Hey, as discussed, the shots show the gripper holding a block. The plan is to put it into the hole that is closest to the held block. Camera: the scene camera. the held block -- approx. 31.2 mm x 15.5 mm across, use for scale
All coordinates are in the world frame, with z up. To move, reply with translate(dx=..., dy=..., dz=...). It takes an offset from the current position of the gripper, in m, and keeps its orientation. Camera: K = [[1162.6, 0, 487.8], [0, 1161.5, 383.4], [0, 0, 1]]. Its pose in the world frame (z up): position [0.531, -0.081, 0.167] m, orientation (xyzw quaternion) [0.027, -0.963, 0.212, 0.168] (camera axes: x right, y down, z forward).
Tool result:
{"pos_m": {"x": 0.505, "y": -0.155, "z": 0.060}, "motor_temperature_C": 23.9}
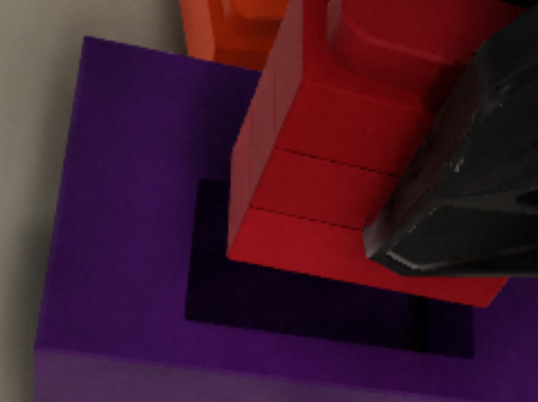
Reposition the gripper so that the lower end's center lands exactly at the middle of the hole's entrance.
translate(dx=0.001, dy=0.000, dz=-0.009)
